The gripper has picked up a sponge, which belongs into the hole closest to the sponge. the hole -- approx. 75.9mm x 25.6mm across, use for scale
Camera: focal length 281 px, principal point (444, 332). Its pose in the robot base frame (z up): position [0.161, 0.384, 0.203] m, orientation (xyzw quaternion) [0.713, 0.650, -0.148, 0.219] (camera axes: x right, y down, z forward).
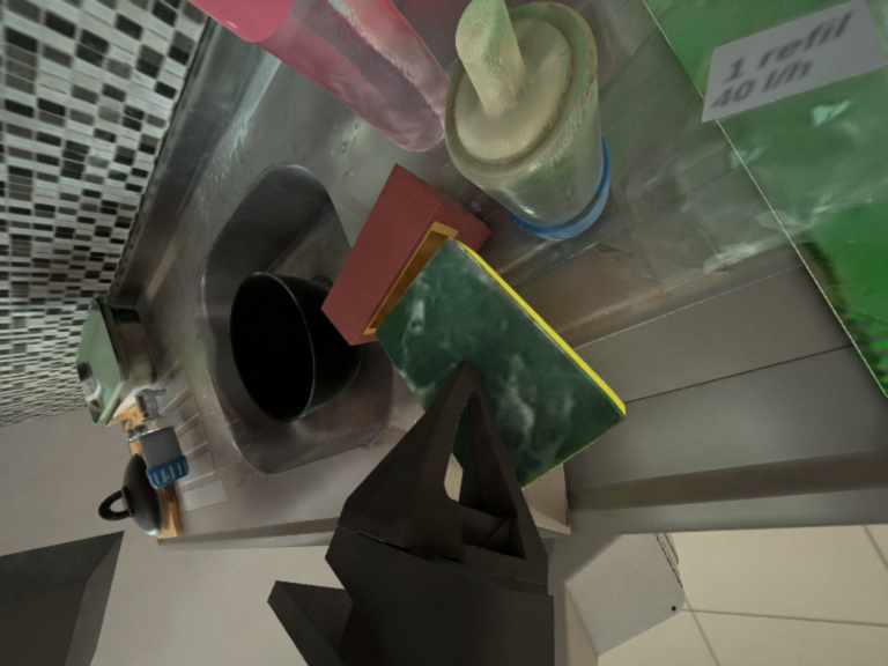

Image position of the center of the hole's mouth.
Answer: (409, 284)
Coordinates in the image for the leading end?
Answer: (419, 290)
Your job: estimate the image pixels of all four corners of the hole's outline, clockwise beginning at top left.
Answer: (431, 229), (453, 237), (393, 325), (367, 329)
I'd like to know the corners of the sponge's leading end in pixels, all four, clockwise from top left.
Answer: (447, 234), (468, 247), (398, 332), (371, 331)
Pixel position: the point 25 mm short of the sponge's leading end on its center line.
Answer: (443, 320)
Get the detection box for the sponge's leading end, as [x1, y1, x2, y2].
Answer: [371, 234, 468, 332]
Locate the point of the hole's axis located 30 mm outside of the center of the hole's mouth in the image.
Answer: (439, 316)
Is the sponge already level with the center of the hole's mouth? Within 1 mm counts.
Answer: No
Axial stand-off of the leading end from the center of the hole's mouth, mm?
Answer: 11.8 mm
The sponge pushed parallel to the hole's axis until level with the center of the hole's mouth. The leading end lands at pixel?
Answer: (407, 277)
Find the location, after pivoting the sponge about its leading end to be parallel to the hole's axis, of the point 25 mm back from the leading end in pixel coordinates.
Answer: (446, 318)
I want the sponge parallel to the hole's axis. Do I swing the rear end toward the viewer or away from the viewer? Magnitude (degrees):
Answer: Away, 5°
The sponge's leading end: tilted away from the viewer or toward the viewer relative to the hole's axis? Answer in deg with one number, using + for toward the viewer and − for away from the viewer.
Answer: -5
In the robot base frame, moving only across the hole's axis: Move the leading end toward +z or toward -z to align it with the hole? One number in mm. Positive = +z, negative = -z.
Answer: -6.7
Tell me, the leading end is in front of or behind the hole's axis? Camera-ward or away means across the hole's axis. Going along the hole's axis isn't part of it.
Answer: In front
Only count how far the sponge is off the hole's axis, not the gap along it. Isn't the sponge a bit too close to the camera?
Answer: Yes
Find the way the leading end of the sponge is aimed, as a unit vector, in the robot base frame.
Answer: [-0.76, -0.64, -0.12]
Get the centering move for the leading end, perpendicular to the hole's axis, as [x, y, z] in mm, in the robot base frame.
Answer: [3.6, -4.0, -6.7]
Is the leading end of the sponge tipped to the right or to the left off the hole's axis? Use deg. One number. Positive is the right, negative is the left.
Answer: +5
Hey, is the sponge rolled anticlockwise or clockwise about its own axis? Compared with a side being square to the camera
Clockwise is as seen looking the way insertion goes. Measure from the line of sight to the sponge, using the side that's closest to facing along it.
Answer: Anticlockwise
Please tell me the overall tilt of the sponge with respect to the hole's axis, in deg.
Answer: 7°
